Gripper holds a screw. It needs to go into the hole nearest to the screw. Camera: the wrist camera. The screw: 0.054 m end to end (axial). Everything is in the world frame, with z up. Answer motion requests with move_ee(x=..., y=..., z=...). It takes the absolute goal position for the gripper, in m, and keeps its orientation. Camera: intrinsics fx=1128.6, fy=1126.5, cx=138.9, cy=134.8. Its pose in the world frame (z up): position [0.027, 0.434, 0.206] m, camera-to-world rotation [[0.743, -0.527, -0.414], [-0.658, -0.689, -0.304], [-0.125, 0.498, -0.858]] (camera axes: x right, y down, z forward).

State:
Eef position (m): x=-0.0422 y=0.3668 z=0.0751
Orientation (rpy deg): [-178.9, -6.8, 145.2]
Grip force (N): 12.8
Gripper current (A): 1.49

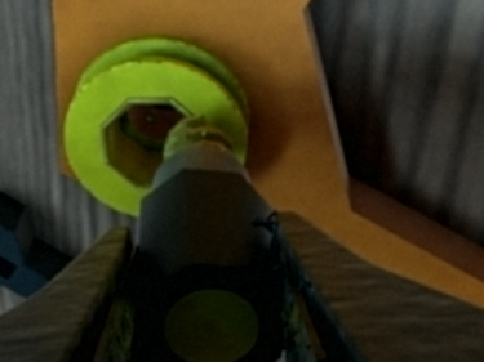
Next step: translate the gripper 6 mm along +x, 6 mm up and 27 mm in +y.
move_ee(x=-0.0362, y=0.3938, z=0.0811)
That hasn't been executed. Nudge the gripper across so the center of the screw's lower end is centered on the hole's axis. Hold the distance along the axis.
move_ee(x=-0.0517, y=0.3689, z=0.0751)
